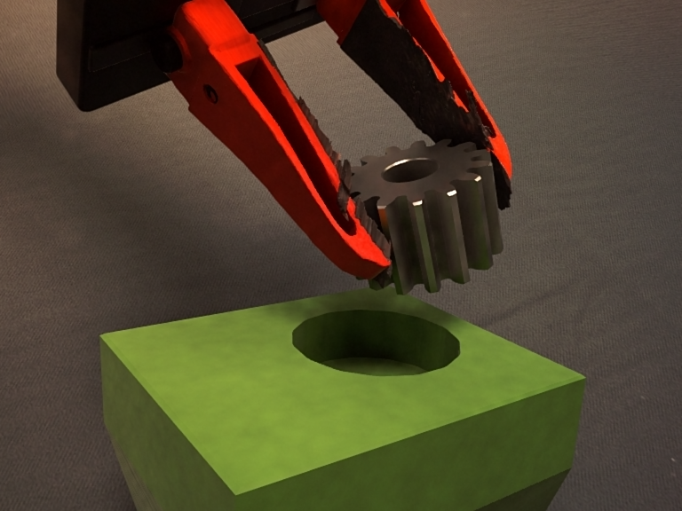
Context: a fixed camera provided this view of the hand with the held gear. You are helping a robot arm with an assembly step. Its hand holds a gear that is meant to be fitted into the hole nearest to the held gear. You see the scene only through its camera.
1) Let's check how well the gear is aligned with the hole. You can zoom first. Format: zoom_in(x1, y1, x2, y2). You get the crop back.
zoom_in(180, 90, 590, 500)
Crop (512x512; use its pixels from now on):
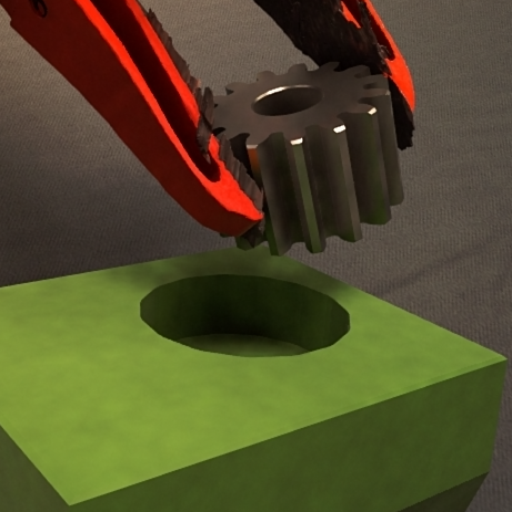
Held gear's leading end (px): (307, 204)
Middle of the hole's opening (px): (244, 311)
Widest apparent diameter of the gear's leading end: 190 px
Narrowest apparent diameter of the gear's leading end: 92 px
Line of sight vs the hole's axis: 68°
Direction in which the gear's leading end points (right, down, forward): [0.22, 0.86, 0.46]
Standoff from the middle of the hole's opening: 18.6 mm
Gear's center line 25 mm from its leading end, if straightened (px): (317, 93)
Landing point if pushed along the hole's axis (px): (300, 282)
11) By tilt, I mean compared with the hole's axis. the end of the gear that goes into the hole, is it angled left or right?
right
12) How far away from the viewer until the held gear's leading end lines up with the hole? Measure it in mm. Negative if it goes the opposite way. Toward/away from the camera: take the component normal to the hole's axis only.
-20.1
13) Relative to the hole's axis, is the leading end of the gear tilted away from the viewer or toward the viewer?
Away
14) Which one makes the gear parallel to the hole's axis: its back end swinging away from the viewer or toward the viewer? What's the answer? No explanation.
Away
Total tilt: 20°
